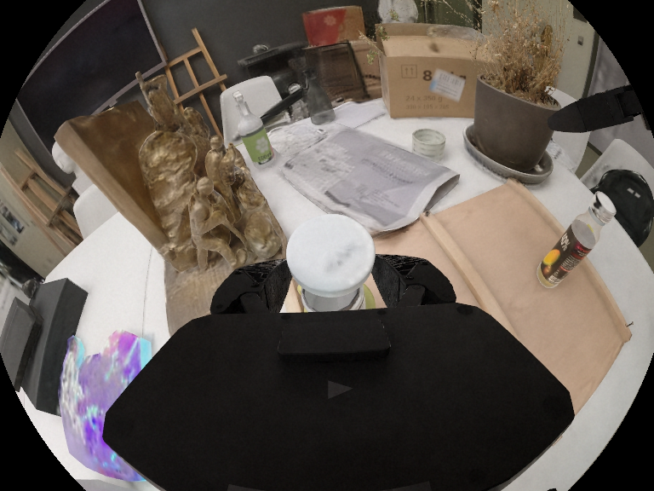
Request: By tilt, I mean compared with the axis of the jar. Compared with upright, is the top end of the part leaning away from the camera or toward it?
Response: toward
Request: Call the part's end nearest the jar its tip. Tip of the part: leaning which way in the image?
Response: Left
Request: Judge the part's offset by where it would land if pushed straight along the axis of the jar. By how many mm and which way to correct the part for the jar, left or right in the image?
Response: 8.7 mm left
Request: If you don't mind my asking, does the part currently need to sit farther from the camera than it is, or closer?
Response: farther
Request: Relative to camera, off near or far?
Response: Near
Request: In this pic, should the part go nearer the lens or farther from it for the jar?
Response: Farther
